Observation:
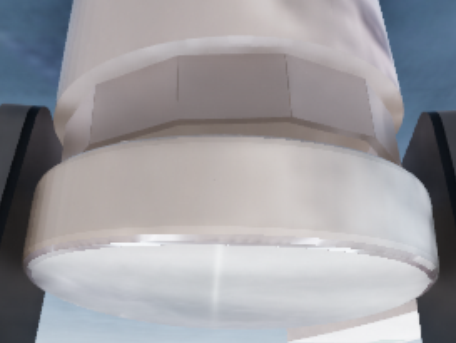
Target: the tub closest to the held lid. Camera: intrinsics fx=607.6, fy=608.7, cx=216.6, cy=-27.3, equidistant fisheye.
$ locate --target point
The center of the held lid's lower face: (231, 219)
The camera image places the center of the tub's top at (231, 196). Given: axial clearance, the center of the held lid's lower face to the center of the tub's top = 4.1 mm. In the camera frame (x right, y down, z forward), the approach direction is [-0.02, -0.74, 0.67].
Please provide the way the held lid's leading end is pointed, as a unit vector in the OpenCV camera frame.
[0.03, -0.74, 0.68]

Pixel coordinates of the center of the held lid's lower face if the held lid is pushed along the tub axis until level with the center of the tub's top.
(230, 194)

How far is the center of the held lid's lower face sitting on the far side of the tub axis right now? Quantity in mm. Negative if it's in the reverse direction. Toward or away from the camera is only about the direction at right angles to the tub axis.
-0.8

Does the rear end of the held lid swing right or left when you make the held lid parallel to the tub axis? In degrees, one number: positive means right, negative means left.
3.1

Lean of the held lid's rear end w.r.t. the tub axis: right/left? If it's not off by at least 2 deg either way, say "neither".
left
